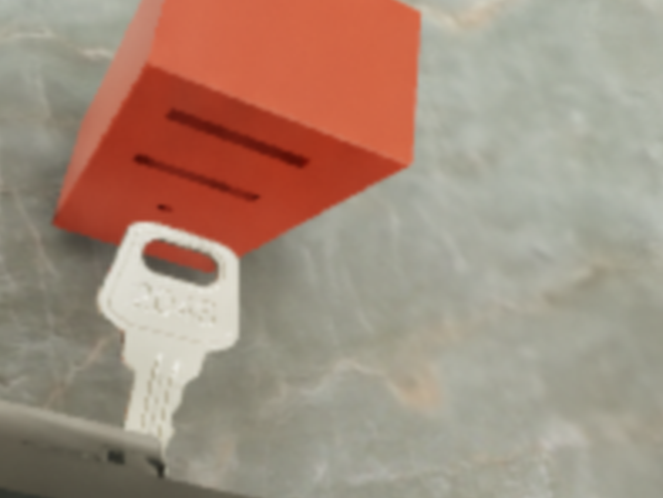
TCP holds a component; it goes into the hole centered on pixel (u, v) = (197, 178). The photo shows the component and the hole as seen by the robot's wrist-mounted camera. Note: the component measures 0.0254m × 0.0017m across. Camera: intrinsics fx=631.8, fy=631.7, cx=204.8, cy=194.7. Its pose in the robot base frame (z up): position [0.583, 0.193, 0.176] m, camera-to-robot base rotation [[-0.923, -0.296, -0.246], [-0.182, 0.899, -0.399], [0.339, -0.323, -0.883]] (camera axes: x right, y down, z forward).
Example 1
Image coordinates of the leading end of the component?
(186, 234)
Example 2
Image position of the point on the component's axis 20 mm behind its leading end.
(163, 346)
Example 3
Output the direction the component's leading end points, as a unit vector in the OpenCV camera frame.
[0.18, -0.90, 0.40]
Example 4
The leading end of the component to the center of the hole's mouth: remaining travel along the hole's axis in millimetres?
17.2 mm
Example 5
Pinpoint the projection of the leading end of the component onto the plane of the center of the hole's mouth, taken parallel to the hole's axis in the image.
(204, 149)
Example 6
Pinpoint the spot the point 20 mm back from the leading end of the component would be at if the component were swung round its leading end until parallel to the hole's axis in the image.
(163, 346)
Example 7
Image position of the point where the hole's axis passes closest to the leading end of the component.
(181, 256)
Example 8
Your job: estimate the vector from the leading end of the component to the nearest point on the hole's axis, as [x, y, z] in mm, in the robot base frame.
[-3.2, 0.0, -13.0]
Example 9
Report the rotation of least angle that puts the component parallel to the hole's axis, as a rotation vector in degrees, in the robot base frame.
[0, 0, 0]
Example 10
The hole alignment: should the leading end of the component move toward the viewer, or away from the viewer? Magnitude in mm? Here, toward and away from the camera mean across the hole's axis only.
13.4 mm away
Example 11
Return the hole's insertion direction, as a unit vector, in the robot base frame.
[0.00, -1.00, 0.00]
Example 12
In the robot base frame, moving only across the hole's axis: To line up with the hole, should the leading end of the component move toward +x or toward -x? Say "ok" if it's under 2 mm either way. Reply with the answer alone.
-x
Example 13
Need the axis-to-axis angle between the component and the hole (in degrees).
0
